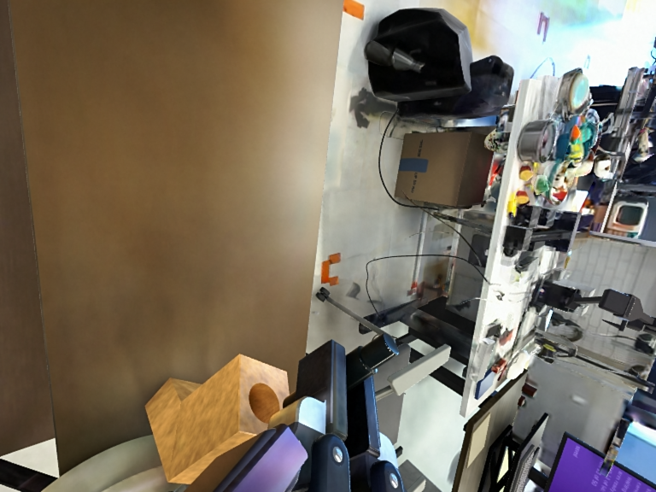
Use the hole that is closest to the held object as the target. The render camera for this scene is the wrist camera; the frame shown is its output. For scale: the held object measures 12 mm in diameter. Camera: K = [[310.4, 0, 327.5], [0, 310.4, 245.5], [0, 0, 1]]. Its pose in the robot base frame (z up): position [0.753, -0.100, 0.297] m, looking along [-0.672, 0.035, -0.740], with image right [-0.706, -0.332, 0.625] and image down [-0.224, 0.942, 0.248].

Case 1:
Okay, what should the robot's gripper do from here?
Shift the held object 9.4 mm toward the top of the picture and 4.6 mm toward the viewer. Then slide it straight in.
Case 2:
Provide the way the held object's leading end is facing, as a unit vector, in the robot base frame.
[0.16, 0.84, -0.52]
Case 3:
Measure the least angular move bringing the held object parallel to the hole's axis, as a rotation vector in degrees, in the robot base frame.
[1, -1, -1]
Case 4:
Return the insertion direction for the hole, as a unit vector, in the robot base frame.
[0.18, 0.84, -0.51]
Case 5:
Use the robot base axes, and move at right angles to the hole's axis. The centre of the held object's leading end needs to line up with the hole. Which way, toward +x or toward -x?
+x
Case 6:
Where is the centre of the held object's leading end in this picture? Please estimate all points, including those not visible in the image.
(292, 410)
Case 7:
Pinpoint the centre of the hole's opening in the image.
(264, 402)
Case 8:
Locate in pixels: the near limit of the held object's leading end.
(284, 416)
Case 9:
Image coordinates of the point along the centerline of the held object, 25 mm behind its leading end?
(332, 382)
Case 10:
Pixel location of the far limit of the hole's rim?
(276, 395)
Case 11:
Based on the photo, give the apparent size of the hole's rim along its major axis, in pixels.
42
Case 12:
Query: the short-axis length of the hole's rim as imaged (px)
28
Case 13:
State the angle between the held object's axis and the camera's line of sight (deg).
50
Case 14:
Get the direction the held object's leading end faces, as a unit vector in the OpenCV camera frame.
[-0.72, 0.62, 0.31]
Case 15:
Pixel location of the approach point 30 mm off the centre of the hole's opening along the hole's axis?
(312, 367)
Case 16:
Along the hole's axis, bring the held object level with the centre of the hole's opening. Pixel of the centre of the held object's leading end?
(281, 417)
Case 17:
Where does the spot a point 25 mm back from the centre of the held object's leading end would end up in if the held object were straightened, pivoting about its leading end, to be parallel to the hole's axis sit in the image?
(333, 381)
